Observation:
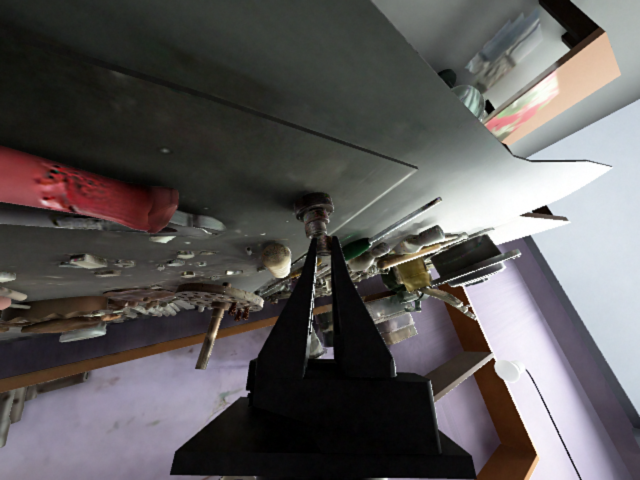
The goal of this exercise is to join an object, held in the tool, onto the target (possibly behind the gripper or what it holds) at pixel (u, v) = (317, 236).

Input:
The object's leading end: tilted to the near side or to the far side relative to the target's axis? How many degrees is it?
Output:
0 degrees
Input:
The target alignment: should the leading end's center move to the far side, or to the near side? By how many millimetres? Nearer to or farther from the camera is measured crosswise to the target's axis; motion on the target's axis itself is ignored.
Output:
far side, 8.5 mm
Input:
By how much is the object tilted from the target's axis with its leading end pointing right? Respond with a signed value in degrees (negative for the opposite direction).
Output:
14
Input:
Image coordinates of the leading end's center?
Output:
[324, 237]
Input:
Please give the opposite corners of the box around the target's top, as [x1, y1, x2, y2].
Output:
[306, 231, 327, 240]
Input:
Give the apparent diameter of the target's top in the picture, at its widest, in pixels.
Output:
21 px
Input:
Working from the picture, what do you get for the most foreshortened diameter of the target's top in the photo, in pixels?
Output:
7 px
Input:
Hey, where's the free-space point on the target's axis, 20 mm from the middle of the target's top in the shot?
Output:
[322, 261]
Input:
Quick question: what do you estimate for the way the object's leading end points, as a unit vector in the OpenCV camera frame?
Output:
[0.02, -0.95, 0.30]
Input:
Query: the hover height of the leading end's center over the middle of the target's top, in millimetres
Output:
5.5 mm
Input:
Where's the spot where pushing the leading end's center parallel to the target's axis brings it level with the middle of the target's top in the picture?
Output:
[322, 230]
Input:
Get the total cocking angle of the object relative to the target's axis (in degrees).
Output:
14 degrees
